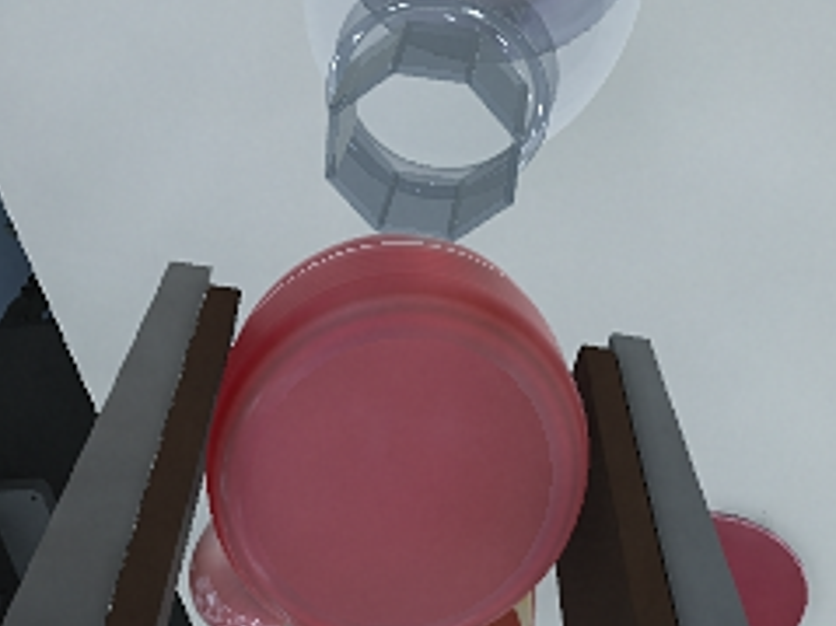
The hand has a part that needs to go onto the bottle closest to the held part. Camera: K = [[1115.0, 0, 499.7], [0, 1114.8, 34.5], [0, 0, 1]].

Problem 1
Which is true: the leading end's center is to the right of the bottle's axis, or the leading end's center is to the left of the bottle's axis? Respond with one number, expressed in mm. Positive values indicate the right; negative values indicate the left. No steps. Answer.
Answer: 3.4
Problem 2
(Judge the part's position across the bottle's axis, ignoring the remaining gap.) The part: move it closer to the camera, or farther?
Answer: Closer
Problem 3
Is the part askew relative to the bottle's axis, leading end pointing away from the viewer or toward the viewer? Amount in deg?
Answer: Away, 21°
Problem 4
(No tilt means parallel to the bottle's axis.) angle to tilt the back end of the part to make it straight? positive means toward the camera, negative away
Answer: -21°
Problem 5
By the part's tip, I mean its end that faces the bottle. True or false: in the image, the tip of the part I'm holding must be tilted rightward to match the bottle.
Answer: True
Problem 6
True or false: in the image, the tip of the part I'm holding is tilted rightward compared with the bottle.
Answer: False
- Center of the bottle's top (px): (422, 156)
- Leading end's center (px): (393, 394)
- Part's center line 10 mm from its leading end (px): (398, 439)
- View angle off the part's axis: 22°
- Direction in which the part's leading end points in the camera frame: [-0.14, -0.08, 0.99]
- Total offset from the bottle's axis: 3.9 mm
